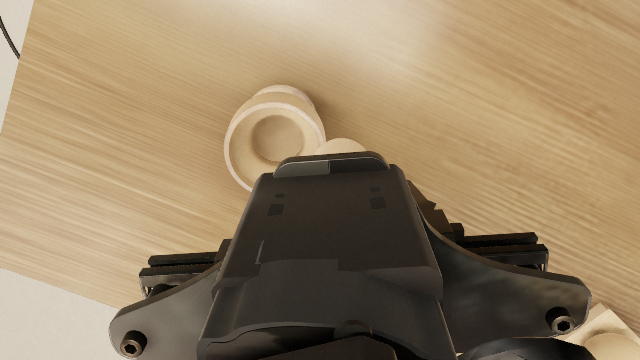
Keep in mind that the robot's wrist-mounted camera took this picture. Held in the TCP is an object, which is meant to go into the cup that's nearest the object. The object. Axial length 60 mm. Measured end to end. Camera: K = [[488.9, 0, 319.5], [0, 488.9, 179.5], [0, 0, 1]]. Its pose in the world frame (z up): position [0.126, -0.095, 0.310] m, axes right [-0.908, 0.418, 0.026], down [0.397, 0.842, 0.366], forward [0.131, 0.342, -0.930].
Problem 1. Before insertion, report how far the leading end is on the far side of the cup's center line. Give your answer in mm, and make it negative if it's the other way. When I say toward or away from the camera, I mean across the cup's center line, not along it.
-2.4
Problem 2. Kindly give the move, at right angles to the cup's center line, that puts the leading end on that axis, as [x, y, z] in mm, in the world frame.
[27.6, -10.5, 0.0]
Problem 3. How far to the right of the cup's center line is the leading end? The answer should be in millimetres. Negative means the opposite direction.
+29.5
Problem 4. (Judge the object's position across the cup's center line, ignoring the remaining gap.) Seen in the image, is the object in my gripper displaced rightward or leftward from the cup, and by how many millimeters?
Rightward, 29.5 mm
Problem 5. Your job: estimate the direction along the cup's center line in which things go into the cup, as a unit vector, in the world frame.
[0.00, 0.00, -1.00]
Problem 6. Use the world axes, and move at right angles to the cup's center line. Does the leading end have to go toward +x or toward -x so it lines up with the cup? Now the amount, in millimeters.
+x, 27.6 mm
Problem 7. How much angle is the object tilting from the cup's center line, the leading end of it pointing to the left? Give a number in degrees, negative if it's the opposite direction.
-4
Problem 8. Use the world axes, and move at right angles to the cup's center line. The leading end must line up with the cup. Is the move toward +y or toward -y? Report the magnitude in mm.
-y, 10.5 mm
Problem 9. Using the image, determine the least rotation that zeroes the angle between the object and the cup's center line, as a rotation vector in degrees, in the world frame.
[-1, -4, 0]
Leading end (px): (341, 166)
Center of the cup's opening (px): (274, 152)
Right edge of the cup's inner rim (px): (320, 152)
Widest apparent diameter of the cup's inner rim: 91 px
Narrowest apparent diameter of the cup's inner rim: 86 px
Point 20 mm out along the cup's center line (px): (271, 166)
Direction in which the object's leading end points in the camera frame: [0.05, -0.37, 0.93]
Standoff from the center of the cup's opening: 26.0 mm
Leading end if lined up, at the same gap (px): (270, 171)
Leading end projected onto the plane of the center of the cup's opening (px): (337, 147)
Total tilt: 4 deg
